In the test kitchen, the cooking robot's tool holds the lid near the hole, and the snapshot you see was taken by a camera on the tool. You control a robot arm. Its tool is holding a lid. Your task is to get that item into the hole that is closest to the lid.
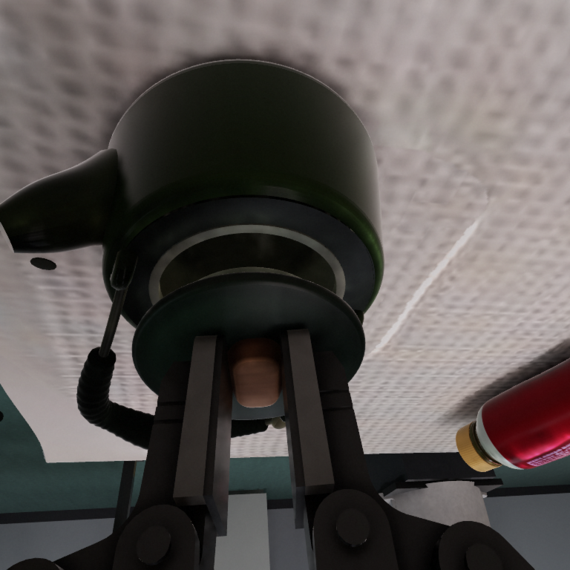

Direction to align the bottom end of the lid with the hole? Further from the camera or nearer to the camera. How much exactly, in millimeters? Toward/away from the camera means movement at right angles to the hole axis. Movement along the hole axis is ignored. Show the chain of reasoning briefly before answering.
Leading end at [251, 326], hole at [249, 297]
Gap along the axis ≈ 10.5 mm
Pushed straight in, it lands at [250, 297]
Its miss has a component of 0.5 px nearer to the camera
Scale that way ≈ 1.99 px/mm
Offset = 0.5 / 1.99 = 0.3 mm
=> Further, 0.3 mm
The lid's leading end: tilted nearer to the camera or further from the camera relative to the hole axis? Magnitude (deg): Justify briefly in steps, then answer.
Leading end at [251, 326]
20 mm back along its center line: [252, 385]
If it were straight, that would be at [253, 390]
The difference has a component of 4.1 px nearer to the camera
At about 1.72 px/mm, that's 4.1 / 1.72 = 2.4 mm
Its back end leans asin(2.4 / 20) = 7° that way, so its leading end points further from the camera
=> Further, 7 deg
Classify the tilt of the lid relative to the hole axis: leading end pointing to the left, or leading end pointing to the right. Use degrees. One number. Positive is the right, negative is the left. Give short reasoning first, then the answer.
Leading end at [251, 326]
20 mm back along its center line: [252, 385]
If it were straight, that would be at [253, 390]
The difference has a component of 0.7 px to the left
At about 3.89 px/mm, that's 0.7 / 3.89 = 0.2 mm
Its back end leans asin(0.2 / 20) = 1° that way, so its leading end points to the right
=> +1
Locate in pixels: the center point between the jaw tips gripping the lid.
[255, 379]
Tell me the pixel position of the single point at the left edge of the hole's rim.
[159, 301]
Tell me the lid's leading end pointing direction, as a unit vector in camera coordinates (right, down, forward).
[-0.08, -0.69, 0.72]
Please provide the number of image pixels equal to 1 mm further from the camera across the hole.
2.0
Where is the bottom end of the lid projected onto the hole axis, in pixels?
[250, 326]
